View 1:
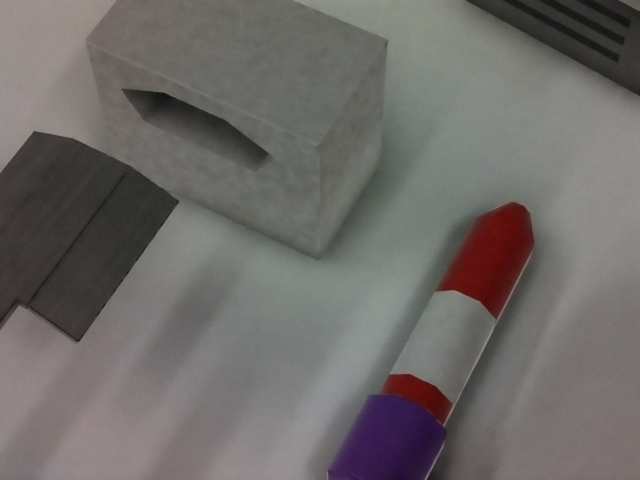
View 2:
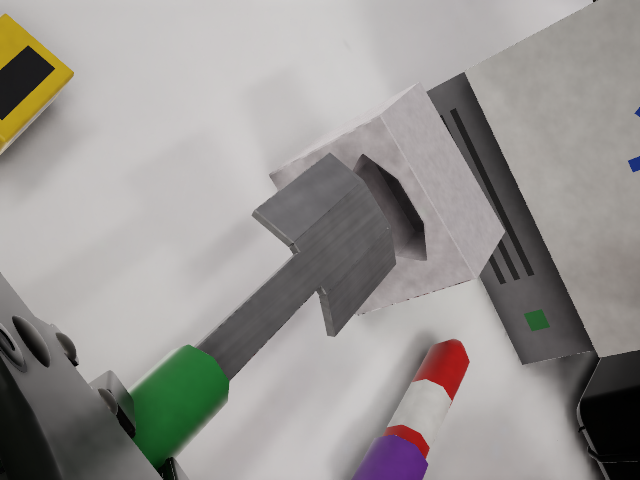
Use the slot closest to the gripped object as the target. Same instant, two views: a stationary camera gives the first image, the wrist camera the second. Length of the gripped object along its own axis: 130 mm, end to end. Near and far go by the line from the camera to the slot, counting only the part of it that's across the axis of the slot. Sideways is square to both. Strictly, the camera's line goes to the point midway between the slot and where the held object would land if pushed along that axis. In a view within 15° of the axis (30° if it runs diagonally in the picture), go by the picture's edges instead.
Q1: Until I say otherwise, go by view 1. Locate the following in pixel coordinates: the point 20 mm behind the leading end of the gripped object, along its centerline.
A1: [53, 238]
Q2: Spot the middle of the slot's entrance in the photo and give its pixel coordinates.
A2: [196, 126]
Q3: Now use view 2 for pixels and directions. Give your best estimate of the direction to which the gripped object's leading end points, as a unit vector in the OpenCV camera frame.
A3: [0.49, -0.46, 0.74]
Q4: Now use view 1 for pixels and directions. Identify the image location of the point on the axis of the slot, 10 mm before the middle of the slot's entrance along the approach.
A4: [173, 159]
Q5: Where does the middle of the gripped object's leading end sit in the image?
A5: [106, 168]
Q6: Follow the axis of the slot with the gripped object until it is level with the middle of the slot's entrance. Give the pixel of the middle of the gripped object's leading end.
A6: [160, 96]
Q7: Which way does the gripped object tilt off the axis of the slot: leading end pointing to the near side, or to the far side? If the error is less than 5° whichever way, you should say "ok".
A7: ok
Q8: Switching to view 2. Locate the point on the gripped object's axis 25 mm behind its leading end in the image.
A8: [317, 251]
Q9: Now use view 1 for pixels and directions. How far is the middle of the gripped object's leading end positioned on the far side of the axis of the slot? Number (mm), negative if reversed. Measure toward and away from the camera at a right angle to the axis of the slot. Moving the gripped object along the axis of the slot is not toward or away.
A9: -1.4
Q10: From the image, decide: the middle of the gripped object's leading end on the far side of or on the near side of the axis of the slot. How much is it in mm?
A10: 1.4 mm to the near side
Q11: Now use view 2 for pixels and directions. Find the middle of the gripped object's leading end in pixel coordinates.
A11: [359, 210]
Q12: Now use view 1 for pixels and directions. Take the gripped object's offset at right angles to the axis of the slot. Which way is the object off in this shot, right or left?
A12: It's off to the left.
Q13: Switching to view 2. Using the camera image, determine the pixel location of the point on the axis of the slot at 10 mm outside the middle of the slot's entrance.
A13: [378, 224]
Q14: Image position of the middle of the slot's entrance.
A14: [391, 209]
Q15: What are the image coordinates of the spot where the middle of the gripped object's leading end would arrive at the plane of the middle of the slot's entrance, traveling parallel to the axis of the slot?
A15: [390, 179]
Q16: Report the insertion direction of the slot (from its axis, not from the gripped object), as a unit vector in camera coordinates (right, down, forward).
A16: [0.47, -0.47, 0.75]
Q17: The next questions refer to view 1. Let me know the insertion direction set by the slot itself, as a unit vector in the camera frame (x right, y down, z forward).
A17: [0.47, -0.76, 0.45]
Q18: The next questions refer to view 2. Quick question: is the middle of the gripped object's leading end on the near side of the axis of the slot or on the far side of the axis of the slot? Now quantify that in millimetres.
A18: 8.4 mm to the near side
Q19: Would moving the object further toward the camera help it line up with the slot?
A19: No
